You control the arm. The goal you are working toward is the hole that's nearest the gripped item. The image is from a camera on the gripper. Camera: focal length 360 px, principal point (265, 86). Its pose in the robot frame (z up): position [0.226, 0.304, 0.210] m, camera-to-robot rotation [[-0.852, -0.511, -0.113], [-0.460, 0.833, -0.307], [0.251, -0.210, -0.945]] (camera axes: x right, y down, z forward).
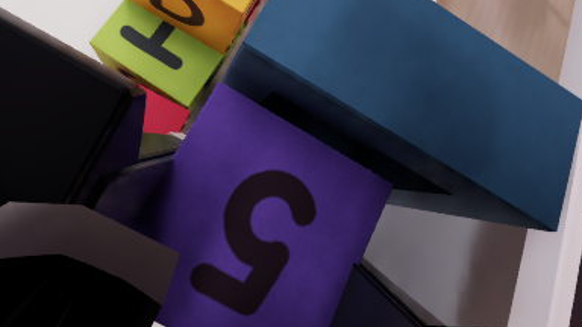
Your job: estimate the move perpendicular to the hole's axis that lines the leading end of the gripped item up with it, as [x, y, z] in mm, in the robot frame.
[-12.6, 0.0, 3.3]
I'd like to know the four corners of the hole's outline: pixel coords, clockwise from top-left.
(238, 118), (276, 89), (454, 195), (354, 185)
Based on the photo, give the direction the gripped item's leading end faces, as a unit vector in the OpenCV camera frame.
[0.48, -0.85, 0.23]
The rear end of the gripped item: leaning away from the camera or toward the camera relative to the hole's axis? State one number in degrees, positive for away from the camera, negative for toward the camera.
4
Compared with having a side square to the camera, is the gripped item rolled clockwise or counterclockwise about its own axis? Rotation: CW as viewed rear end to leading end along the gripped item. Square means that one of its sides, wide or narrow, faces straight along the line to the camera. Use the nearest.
Clockwise
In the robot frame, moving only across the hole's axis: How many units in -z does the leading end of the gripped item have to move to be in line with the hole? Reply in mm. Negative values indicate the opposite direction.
-3
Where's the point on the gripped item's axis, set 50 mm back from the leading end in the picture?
(197, 296)
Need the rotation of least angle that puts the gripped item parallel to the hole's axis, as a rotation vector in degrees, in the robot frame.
[4, 0, 0]
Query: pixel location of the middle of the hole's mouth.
(324, 149)
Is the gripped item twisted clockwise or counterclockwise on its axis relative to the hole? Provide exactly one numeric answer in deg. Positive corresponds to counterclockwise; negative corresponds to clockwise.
0
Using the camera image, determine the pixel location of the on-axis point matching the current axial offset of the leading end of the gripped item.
(321, 155)
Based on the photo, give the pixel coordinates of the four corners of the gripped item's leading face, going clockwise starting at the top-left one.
(219, 80), (395, 185), (322, 169), (207, 103)
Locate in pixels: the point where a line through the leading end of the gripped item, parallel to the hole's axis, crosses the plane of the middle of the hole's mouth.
(286, 129)
